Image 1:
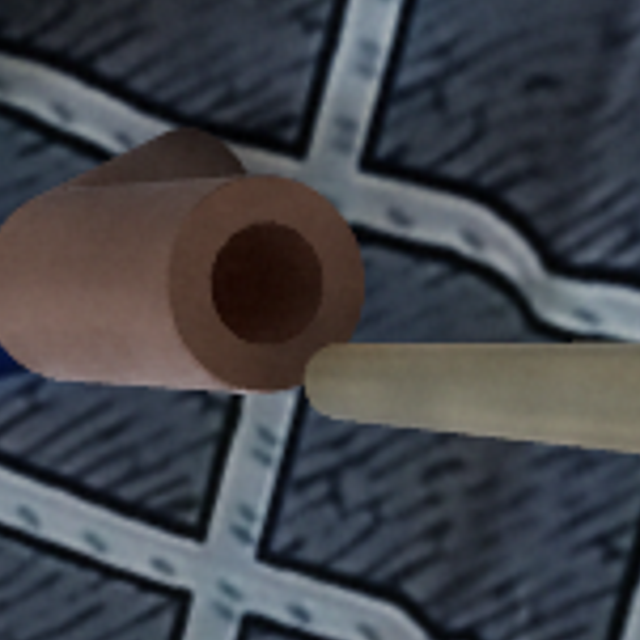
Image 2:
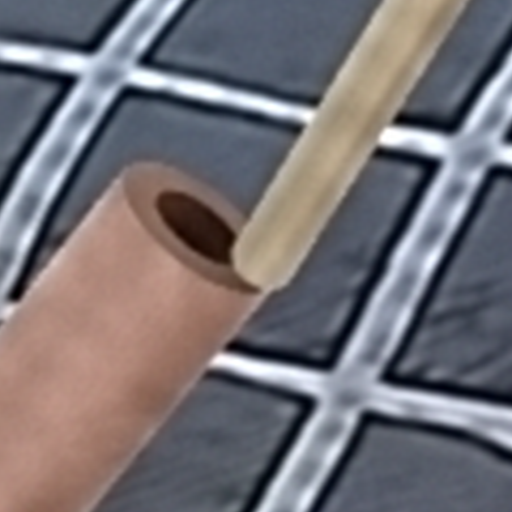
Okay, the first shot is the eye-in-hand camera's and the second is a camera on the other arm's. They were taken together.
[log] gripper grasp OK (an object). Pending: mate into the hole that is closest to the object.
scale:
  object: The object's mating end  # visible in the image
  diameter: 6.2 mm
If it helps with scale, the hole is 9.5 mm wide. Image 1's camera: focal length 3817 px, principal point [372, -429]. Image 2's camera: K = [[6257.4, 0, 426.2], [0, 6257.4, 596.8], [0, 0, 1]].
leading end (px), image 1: [335, 381]
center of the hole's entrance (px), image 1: [267, 283]
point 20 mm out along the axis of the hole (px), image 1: [367, 283]
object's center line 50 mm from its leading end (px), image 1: [547, 392]
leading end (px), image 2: [255, 273]
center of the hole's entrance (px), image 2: [199, 227]
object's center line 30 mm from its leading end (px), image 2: [419, 9]
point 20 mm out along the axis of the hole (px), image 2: [327, 68]
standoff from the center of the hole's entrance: 0.28 cm
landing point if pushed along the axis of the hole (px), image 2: [237, 295]
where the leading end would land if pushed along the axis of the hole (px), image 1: [321, 380]
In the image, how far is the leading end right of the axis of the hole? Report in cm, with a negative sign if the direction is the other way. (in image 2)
0.65
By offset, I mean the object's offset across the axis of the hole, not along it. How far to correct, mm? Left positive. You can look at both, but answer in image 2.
6.5 mm
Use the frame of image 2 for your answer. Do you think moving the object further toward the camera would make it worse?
Yes
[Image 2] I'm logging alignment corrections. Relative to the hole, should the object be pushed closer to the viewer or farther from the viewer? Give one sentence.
It should be pushed farther from the viewer.
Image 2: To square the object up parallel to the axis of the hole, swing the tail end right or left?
right
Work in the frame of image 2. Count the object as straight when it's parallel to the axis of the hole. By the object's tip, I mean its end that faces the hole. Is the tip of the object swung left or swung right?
It's swung right.
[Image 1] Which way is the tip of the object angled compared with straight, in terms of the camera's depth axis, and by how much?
Away from the camera, 7°
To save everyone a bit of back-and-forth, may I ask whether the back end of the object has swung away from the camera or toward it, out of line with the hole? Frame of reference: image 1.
Toward
